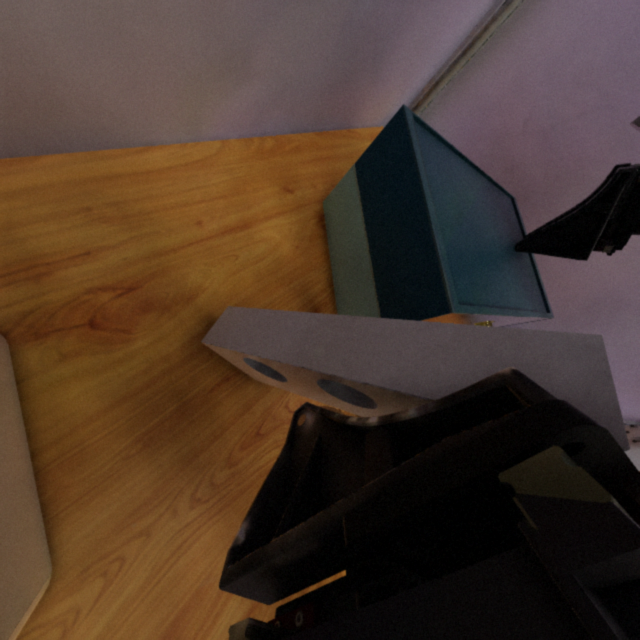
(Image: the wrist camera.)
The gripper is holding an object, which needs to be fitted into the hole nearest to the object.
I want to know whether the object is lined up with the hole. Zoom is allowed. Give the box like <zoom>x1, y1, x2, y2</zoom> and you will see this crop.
<zoom>280, 340, 390, 450</zoom>
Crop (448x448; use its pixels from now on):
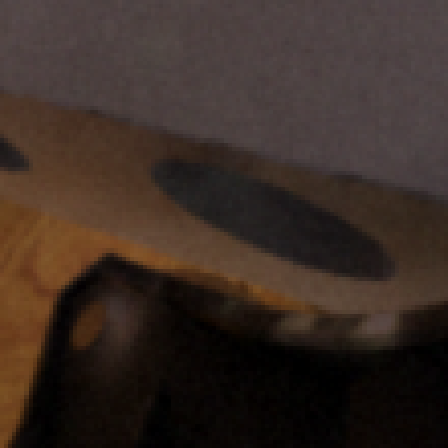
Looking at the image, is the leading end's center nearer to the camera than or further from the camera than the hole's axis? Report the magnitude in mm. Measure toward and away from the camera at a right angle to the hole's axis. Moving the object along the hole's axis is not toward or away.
Hard to tell from this view: somewhere between 2 mm nearer and 10 mm further. I'd look again from closer, or from another side.
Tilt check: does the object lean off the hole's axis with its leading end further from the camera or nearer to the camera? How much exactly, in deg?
nearer, 4 deg
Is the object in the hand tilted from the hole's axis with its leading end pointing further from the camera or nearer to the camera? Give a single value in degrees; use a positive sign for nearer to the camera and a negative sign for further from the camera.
4
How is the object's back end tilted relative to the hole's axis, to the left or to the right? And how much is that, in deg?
left, 8 deg
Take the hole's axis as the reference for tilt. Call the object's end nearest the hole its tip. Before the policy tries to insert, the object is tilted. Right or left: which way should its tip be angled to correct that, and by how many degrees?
Left, 8 degrees
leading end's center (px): [242, 286]
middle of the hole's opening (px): [268, 222]
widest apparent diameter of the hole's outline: 269 px
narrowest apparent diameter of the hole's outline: 64 px
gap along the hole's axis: 10 mm
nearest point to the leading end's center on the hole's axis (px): [247, 283]
